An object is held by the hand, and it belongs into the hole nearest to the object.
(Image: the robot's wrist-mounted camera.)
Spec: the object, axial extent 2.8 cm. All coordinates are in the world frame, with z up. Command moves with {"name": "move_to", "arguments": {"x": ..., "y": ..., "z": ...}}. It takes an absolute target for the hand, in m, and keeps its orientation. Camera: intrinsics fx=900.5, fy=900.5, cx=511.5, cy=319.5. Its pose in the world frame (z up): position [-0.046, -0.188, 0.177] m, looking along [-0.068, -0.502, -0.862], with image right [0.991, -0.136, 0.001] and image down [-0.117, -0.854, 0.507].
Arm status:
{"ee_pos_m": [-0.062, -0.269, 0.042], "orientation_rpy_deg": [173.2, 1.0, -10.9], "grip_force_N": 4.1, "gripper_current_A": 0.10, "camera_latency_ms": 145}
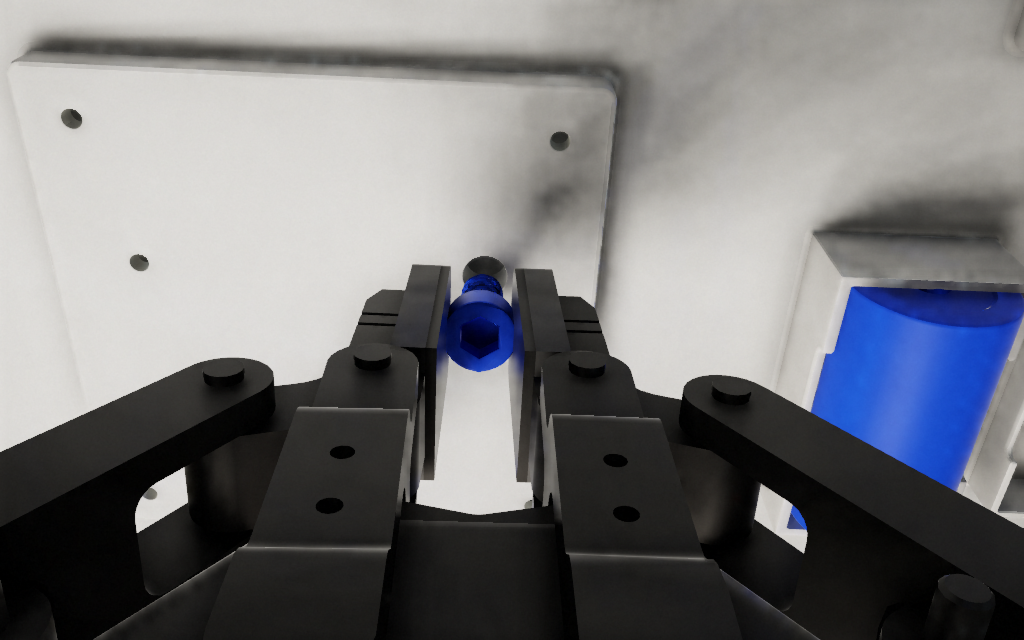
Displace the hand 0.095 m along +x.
{"name": "move_to", "arguments": {"x": 0.033, "y": -0.269, "z": 0.042}}
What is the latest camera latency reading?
145 ms
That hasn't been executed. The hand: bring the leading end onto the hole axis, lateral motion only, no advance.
{"name": "move_to", "arguments": {"x": -0.061, "y": -0.267, "z": 0.042}}
